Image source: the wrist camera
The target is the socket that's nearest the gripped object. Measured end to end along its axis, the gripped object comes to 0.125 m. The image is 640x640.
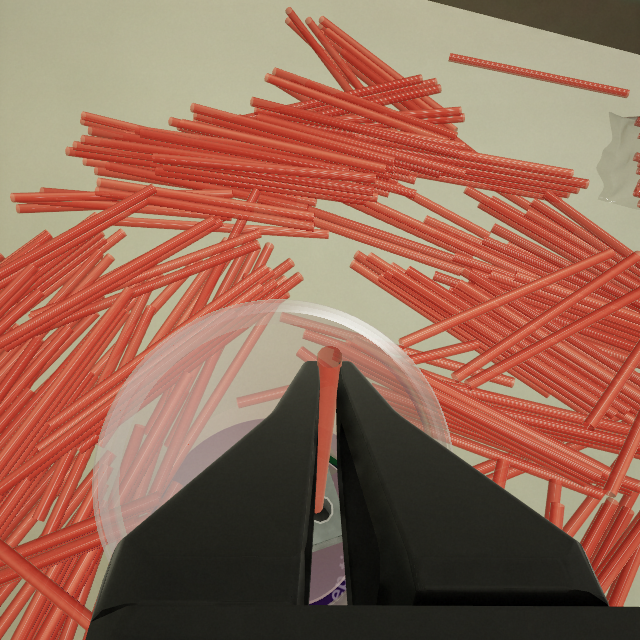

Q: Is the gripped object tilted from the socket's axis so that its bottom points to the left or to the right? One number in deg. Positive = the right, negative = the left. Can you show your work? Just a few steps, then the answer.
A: Bottom at (316, 506)
50 mm back along its center line: (319, 466)
If it were straight, that would be at (318, 479)
The difference has a component of 1.0 px to the right
At about 3.08 px/mm, that's 1.0 / 3.08 = 0.3 mm
Its upper end leans asin(0.3 / 50) = 0° that way
Answer: 0
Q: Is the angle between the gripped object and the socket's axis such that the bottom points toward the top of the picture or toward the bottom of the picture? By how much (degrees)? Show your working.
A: Bottom at (316, 506)
50 mm back along its center line: (319, 466)
If it were straight, that would be at (318, 479)
The difference has a component of 12.5 px toward the top of the picture
At about 3.11 px/mm, that's 12.5 / 3.11 = 4.0 mm
Its upper end leans asin(4.0 / 50) = 5° that way, so its bottom points toward the bottom of the picture
Answer: Down, 5°
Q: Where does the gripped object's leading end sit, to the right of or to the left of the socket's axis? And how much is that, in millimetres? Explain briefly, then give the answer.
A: Bottom at (316, 506), socket at (320, 509)
Gap along the axis ≈ 7.9 mm
Pushed straight in, it lands at (315, 509)
Its miss has a component of 4.2 px to the left
Scale that way ≈ 2.42 px/mm
Offset = 4.2 / 2.42 = 1.7 mm
Answer: Left, 1.7 mm
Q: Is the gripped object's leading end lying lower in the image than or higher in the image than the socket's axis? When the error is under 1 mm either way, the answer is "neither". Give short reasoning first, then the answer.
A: Bottom at (316, 506), socket at (320, 509)
Gap along the axis ≈ 7.9 mm
Pushed straight in, it lands at (315, 509)
Its miss has a component of 0.4 px toward the bottom of the picture
Scale that way ≈ 2.52 px/mm
Offset = 0.4 / 2.52 = 0.2 mm
Answer: neither
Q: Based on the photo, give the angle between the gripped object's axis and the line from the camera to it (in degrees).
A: 14°
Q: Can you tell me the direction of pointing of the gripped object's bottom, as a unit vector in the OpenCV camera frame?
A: [-0.03, 0.53, 0.85]
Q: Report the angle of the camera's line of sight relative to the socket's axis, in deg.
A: 9°
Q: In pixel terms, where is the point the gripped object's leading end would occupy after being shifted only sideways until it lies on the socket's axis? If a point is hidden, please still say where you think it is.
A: (320, 505)
